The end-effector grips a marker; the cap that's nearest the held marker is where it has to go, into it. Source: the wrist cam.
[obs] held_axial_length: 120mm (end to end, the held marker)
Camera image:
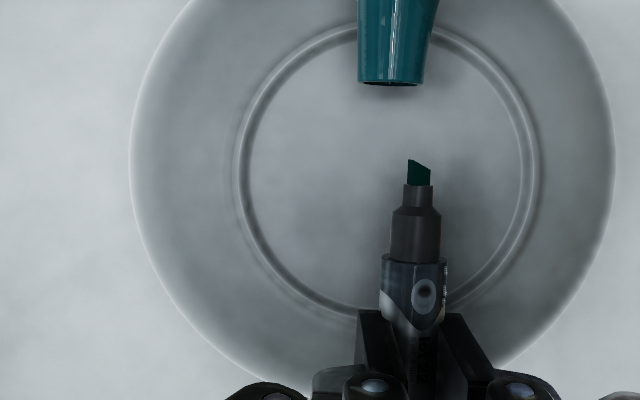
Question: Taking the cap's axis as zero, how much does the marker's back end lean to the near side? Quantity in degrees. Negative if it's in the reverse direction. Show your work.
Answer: Leading end at (416, 159)
30 mm back along its center line: (410, 280)
If it were straight, that would be at (408, 280)
The difference has a component of 0.1 px to the near side
At about 0.91 px/mm, that's 0.1 / 0.91 = 0.1 mm
Its back end leans asin(0.1 / 30) = 0° that way
=> 0
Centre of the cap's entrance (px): (390, 83)
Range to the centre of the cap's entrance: 16.5 cm
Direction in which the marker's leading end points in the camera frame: [0.04, -0.99, -0.10]
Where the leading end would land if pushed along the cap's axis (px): (421, 83)
